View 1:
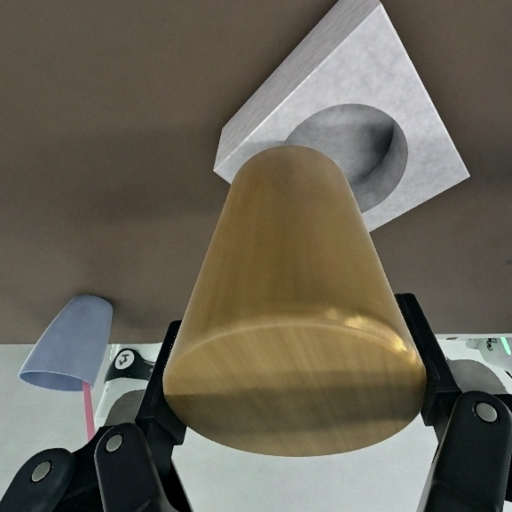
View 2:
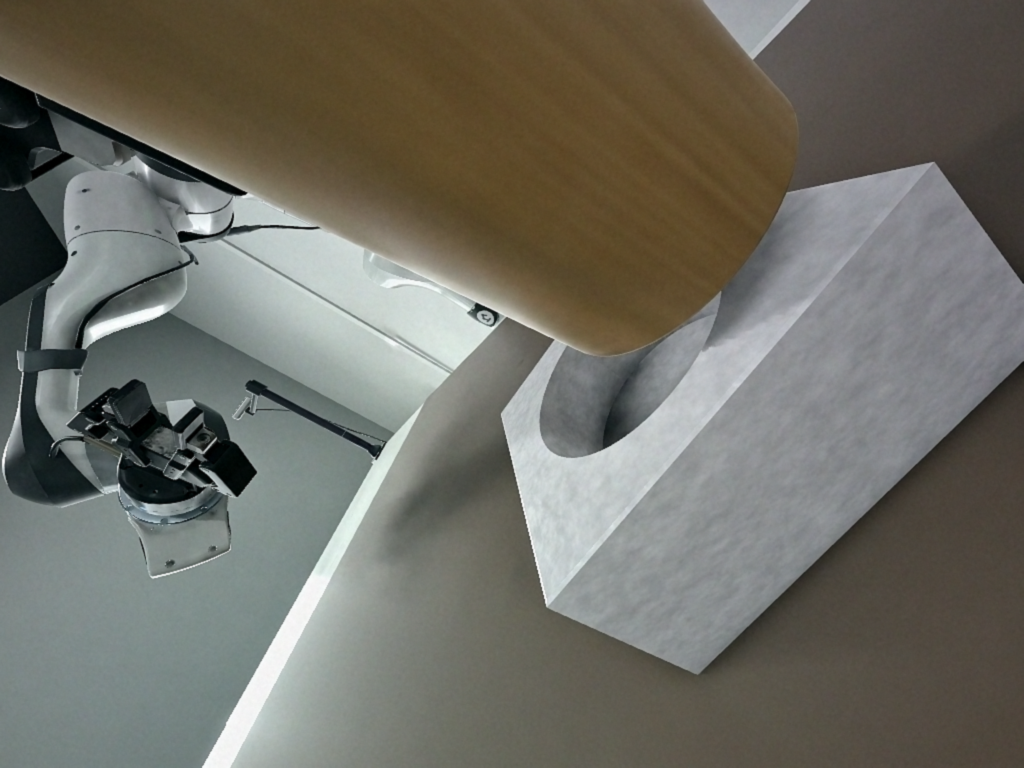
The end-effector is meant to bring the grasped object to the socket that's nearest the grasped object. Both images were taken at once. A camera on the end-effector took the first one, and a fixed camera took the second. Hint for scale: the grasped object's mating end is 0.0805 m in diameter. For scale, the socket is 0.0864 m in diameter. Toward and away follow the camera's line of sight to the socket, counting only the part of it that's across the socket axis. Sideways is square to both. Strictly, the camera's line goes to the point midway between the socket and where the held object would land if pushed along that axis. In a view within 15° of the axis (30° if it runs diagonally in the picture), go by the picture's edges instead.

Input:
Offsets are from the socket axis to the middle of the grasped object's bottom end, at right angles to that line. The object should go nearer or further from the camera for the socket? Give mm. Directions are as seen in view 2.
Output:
Further, 9 mm.
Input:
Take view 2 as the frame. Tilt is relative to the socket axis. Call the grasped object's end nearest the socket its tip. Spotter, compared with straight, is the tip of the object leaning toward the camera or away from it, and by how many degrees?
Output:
Away from the camera, 12°
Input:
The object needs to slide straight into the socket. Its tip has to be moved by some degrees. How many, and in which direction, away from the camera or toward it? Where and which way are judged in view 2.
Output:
12 degrees, toward the camera.
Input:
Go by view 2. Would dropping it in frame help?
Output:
Yes
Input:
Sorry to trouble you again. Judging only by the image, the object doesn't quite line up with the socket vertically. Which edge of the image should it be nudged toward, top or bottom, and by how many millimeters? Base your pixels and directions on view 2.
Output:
Bottom, 35 mm
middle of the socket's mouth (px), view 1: [340, 171]
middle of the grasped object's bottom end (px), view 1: [289, 207]
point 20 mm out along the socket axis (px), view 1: [344, 190]
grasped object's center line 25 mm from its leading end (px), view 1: [290, 227]
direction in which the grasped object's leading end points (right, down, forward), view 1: [0.02, -0.63, 0.78]
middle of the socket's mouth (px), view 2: [611, 351]
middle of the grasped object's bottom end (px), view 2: [645, 232]
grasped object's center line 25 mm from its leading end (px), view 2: [581, 186]
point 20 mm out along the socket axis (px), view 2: [569, 320]
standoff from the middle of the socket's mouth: 22 mm
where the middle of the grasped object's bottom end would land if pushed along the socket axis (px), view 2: [694, 275]
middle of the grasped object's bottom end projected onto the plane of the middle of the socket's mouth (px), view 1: [288, 187]
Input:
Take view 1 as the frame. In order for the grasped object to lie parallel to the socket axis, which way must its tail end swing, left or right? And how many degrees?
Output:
left, 1°
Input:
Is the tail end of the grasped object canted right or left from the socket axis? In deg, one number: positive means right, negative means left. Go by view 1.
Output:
1
